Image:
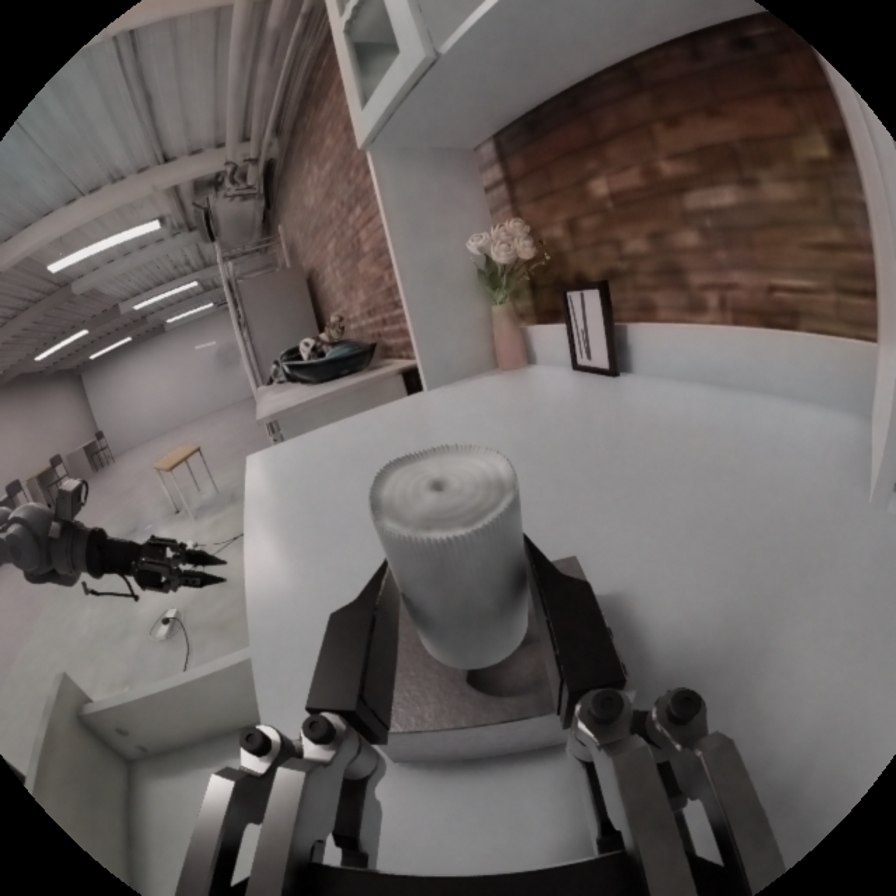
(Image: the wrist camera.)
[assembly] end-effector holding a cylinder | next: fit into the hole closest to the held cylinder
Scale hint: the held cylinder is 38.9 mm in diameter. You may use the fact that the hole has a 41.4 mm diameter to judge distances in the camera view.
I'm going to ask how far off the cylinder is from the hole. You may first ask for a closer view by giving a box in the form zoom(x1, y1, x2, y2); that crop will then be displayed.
zoom(320, 270, 740, 690)
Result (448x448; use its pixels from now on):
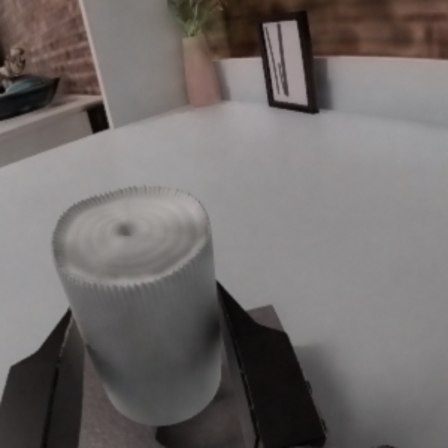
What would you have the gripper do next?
Tilt the cylinder's back end 10.0° away from the camera, pivoting on its lower end. Shift the cylinder 10.3 mm right and 2.0 mm towards the camera. Then push it straight in.
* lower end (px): (163, 376)
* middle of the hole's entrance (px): (201, 406)
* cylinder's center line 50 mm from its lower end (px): (137, 268)
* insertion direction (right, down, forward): [0.21, 0.91, 0.36]
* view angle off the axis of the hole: 36.6°
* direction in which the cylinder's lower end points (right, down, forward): [0.17, 0.84, 0.52]
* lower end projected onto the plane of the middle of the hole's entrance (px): (172, 408)
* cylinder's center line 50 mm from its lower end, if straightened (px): (128, 249)
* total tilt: 10.1°
